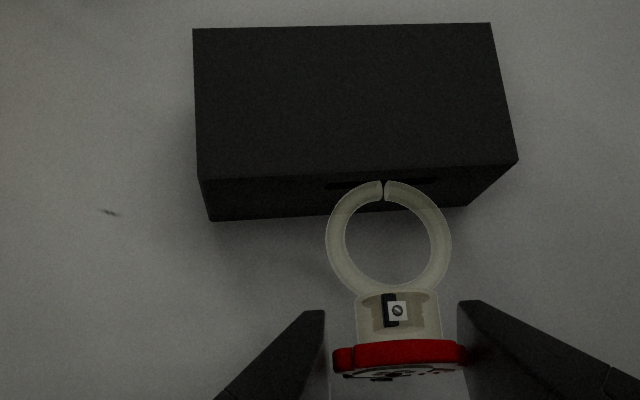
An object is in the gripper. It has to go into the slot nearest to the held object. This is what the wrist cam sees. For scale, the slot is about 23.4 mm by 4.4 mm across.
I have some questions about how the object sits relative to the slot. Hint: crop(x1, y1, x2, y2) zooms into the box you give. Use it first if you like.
crop(180, 60, 520, 400)
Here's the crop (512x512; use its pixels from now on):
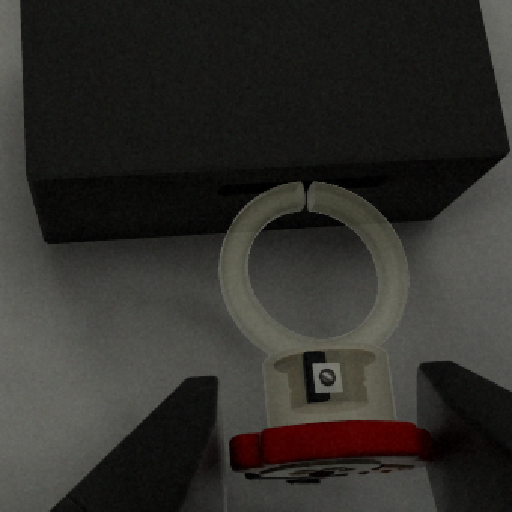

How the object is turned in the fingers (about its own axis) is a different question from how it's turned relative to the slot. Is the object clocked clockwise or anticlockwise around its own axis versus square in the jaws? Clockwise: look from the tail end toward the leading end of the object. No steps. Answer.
Clockwise

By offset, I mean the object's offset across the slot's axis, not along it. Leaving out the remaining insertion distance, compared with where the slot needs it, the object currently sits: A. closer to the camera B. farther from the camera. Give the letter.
A

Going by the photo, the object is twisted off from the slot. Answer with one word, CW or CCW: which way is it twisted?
CW

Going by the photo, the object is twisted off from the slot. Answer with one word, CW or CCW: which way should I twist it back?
CCW

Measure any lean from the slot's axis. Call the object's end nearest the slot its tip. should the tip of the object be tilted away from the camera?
no

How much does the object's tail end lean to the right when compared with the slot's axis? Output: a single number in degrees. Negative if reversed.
-1

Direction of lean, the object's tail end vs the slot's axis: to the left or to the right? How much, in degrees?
Left, 1 degree

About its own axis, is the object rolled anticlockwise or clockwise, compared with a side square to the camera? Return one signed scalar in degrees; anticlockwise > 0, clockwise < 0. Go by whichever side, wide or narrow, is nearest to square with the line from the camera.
-17
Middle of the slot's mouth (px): [304, 185]
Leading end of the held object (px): [304, 184]
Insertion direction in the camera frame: [-0.09, -0.95, 0.30]
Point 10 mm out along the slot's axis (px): [314, 257]
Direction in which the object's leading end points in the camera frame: [-0.07, -0.93, 0.36]
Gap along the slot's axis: 3.1 mm
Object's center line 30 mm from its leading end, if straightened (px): [337, 433]
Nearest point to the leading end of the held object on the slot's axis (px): [307, 207]
